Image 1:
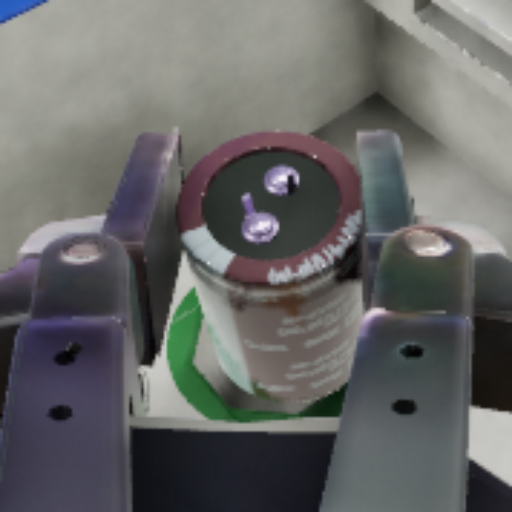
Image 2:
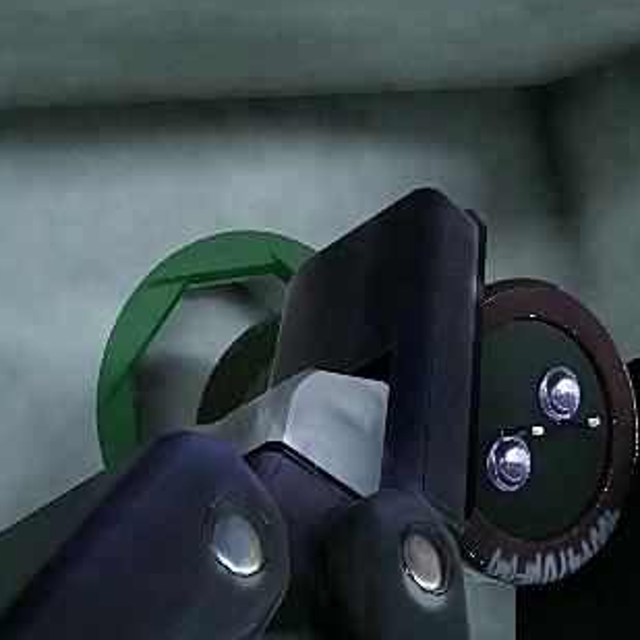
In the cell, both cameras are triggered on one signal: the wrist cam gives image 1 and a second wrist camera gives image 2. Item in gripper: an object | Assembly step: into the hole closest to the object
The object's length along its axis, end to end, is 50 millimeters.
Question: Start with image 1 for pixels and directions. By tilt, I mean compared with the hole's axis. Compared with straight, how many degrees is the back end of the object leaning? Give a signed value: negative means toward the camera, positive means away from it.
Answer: -2°

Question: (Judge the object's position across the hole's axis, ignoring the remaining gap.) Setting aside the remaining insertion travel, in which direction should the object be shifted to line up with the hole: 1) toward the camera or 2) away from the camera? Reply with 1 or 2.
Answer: 2

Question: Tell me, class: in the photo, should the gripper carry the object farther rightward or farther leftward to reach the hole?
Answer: It should carry it farther leftward.

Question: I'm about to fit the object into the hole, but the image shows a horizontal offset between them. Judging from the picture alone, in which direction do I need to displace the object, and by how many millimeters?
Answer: Left, 4 mm.
